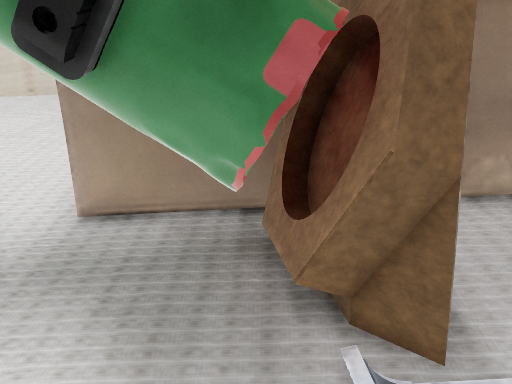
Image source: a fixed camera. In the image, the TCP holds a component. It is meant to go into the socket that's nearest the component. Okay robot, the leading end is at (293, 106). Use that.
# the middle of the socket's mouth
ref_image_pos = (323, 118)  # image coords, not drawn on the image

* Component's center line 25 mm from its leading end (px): (227, 63)
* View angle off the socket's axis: 72°
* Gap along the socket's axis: 11.2 mm
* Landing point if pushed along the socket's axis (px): (324, 116)

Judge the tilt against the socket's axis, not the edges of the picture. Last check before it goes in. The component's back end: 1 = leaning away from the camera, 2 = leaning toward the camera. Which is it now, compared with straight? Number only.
1

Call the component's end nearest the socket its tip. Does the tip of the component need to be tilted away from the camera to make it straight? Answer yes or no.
yes

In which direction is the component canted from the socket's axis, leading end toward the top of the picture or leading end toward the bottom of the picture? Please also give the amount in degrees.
13° down
